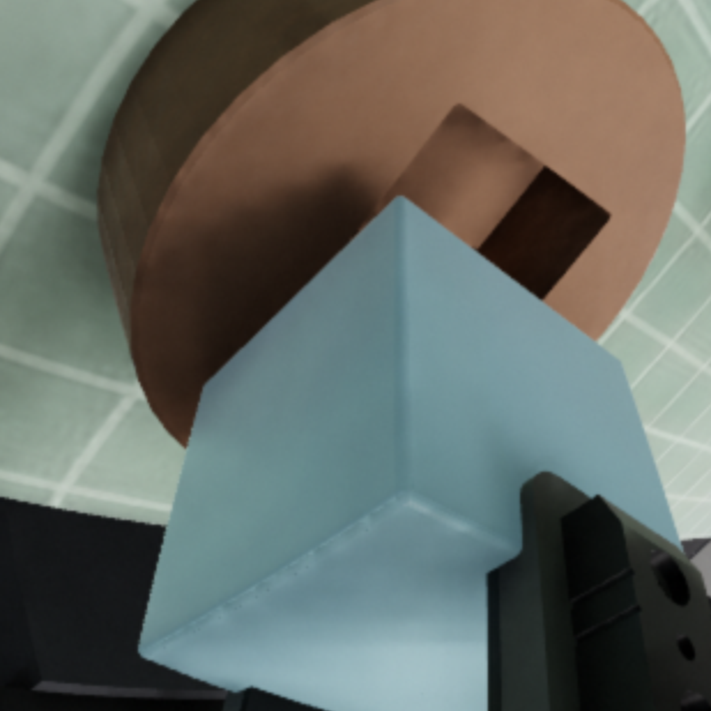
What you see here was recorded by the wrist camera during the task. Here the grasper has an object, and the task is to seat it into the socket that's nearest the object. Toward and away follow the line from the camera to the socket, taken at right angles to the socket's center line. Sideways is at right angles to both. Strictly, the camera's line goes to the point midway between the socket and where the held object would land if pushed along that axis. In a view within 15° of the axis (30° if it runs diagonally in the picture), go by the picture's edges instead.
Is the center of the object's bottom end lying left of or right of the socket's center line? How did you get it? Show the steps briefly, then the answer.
Leading end at (411, 378), socket at (453, 282)
Gap along the axis ≈ 16.1 mm
Pushed straight in, it lands at (369, 316)
Its miss has a component of 88.1 px left
Scale that way ≈ 5.44 px/mm
Offset = 88.1 / 5.44 = 16.2 mm
So: left
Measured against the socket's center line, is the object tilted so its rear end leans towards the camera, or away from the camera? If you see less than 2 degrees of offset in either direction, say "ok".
towards
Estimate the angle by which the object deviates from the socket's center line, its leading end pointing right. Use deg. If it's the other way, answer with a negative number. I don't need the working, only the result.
21
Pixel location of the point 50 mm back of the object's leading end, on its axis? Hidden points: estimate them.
(418, 654)
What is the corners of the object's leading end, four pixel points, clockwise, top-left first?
(201, 385), (399, 190), (623, 360), (419, 504)
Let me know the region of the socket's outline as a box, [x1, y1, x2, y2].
[258, 101, 613, 406]
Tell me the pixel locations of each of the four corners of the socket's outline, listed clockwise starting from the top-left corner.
(457, 101), (613, 215), (449, 406), (258, 359)
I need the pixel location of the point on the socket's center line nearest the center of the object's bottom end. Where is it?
(500, 338)
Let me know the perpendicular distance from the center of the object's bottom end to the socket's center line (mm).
17.6 mm
